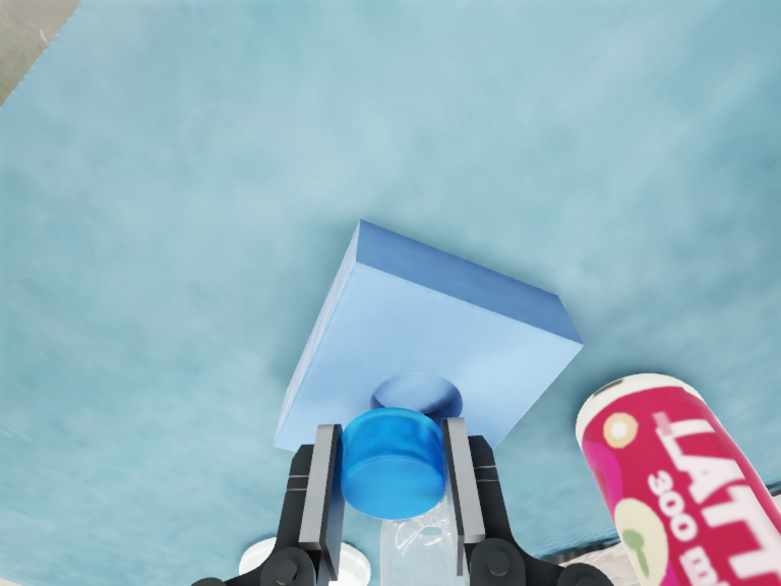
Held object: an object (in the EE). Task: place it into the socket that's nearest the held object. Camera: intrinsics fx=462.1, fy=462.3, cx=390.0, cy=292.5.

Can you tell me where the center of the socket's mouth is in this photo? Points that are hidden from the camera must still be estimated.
[416, 406]
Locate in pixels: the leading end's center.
[392, 441]
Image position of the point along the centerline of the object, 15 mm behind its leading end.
[393, 483]
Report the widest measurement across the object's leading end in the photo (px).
103 px
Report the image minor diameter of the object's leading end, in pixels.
68 px
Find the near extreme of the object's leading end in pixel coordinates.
[390, 405]
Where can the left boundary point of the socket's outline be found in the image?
[369, 407]
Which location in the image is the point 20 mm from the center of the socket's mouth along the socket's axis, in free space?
[419, 452]
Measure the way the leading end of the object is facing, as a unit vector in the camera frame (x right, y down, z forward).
[-0.01, -0.54, 0.84]
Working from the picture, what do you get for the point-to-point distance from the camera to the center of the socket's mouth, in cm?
17.4 cm
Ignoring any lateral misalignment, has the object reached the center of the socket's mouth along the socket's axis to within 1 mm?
No
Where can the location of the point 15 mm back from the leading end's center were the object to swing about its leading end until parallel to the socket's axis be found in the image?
[392, 484]
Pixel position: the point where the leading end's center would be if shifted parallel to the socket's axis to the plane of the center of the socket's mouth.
[392, 393]
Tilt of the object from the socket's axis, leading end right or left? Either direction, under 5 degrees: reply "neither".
neither
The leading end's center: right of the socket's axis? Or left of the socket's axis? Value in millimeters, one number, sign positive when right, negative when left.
-8.5
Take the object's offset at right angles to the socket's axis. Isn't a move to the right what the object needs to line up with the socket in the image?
Yes
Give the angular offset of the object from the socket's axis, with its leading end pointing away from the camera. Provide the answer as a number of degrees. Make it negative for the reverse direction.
1
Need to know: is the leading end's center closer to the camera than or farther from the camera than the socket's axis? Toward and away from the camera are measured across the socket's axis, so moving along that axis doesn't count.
Closer
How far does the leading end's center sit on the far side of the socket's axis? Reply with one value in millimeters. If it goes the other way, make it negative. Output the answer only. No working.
-7.0
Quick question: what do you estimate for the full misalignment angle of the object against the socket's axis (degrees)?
1 degree
